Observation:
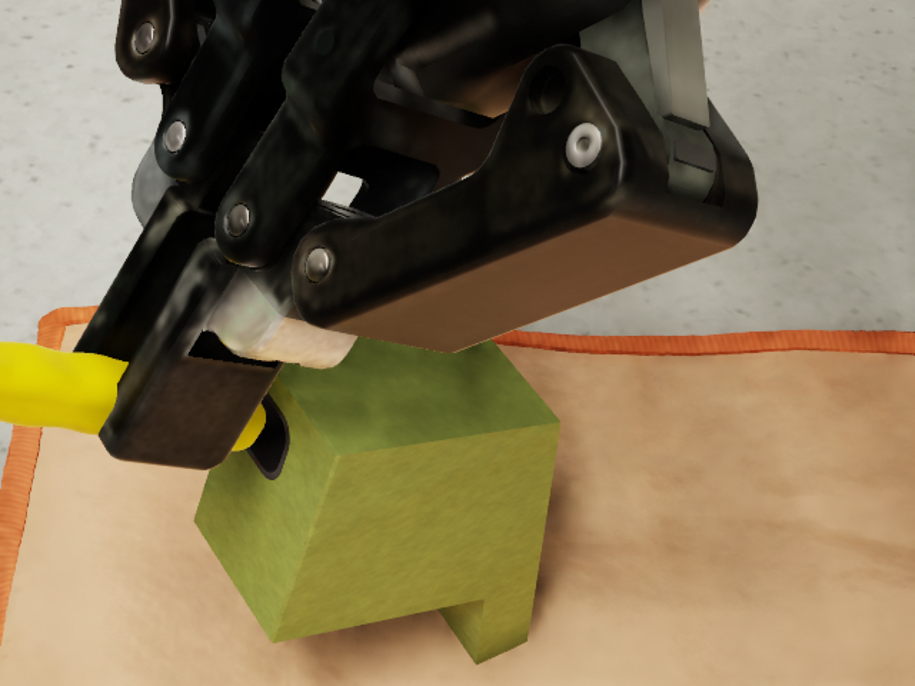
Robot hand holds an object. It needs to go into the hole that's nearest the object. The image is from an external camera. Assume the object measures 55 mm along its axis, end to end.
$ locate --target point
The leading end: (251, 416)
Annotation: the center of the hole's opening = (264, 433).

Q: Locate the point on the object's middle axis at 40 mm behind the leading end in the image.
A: (45, 386)
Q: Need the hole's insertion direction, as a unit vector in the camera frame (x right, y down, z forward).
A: [0.81, -0.10, 0.58]
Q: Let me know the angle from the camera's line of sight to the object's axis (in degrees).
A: 50 degrees
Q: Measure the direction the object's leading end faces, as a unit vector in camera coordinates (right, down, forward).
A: [0.69, 0.14, 0.71]
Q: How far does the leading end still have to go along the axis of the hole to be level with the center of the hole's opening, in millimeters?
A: 3.7 mm
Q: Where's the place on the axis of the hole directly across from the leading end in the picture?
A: (245, 435)
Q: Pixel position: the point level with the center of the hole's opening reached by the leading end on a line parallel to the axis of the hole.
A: (271, 414)
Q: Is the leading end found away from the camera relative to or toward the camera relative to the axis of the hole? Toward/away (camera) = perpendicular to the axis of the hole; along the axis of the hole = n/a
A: toward
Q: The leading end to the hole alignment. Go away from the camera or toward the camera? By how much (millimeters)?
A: away, 2.9 mm
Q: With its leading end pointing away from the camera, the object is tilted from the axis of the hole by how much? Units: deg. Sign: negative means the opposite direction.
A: 11
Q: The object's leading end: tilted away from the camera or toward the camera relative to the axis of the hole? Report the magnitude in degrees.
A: away, 11 degrees
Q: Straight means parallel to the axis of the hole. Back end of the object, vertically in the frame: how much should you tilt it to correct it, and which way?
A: 12°, down
